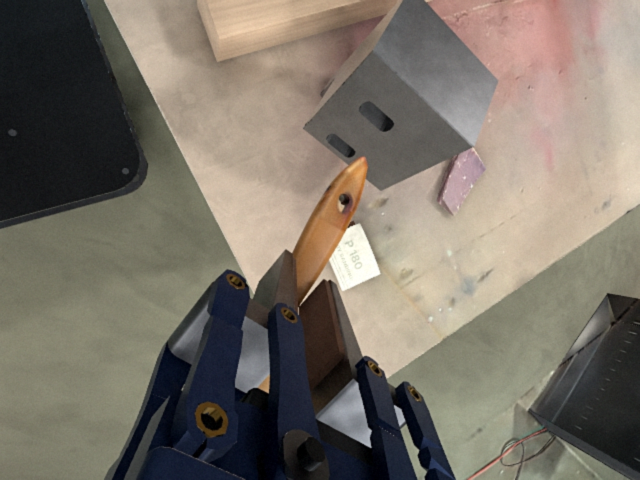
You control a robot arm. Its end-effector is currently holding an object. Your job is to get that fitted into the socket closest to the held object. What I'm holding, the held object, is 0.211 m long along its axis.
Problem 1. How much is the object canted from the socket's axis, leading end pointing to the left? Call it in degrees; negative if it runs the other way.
-1
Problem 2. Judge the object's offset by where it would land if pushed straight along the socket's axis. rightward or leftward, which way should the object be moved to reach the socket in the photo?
leftward
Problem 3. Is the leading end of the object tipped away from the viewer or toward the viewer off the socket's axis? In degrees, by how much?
toward, 1°
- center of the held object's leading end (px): (363, 157)
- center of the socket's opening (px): (376, 117)
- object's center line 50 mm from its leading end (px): (325, 228)
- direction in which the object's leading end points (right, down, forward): [0.45, -0.83, 0.35]
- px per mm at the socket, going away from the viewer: 1.2
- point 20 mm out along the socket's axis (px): (363, 140)
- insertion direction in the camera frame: [0.43, -0.82, 0.37]
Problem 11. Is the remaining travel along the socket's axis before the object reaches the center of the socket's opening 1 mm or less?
no
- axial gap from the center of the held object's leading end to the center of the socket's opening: 32.4 mm
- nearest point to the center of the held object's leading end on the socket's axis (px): (355, 155)
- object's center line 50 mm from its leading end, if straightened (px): (326, 228)
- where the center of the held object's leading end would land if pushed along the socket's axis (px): (384, 118)
